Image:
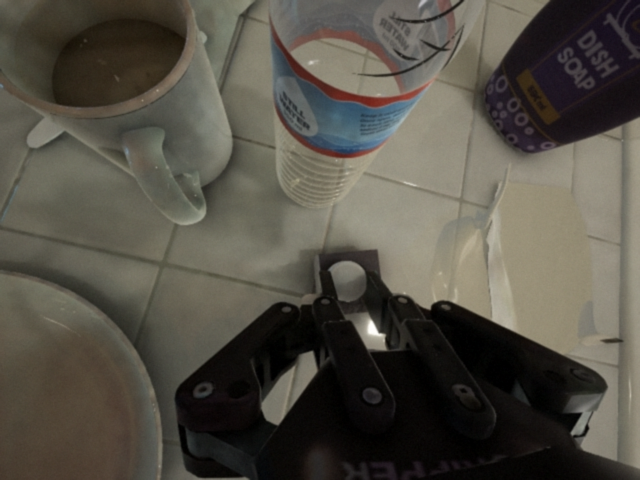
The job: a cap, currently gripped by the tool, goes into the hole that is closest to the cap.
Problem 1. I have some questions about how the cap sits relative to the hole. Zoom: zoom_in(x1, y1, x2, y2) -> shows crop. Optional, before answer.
zoom_in(310, 220, 410, 320)
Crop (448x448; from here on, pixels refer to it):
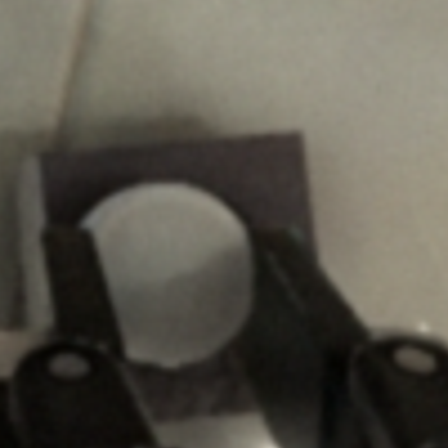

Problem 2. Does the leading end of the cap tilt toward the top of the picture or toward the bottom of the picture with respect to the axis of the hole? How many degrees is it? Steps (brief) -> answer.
Leading end at (152, 272)
10 mm back along its center line: (166, 273)
If it were straight, that would be at (169, 272)
The difference has a component of 0.4 px toward the bottom of the picture
At about 7.2 px/mm, that's 0.4 / 7.2 = 0.1 mm
Its rear end leans asin(0.1 / 10) = 1° that way, so its leading end points toward the top of the picture
Answer: up, 1°

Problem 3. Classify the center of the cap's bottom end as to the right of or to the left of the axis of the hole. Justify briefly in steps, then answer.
Leading end at (152, 272), hole at (181, 272)
Gap along the axis ≈ 2.5 mm
Pushed straight in, it lands at (148, 272)
Its miss has a component of 32.4 px left
Scale that way ≈ 6.45 px/mm
Offset = 32.4 / 6.45 = 5.0 mm
Answer: left
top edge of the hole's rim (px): (179, 183)
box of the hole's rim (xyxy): [93, 183, 266, 363]
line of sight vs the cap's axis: 11°
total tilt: 2°
